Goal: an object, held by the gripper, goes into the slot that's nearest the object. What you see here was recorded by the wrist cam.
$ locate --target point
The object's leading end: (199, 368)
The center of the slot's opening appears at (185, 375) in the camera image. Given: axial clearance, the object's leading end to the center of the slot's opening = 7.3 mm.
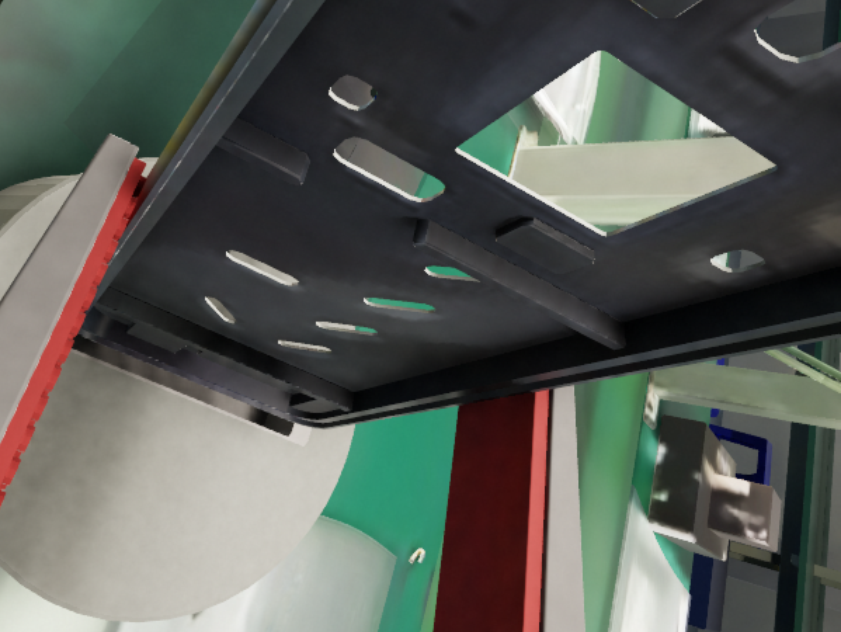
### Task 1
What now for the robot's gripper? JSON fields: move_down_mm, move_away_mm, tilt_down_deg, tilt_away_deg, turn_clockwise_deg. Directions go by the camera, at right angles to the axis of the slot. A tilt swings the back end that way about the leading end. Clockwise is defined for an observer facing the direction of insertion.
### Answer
{"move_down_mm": 1.7, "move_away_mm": -0.4, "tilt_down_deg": 9, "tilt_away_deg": 8, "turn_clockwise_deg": -1}

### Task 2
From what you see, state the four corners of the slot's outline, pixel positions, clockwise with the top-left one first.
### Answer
(63, 301), (299, 405), (290, 437), (46, 337)

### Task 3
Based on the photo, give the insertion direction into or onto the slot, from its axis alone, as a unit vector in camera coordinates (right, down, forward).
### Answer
[-0.56, 0.16, 0.81]

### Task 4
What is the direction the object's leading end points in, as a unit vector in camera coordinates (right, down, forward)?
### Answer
[-0.43, 0.32, 0.84]

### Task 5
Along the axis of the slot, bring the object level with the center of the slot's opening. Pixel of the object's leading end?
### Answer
(187, 368)

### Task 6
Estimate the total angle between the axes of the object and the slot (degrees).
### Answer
12.2
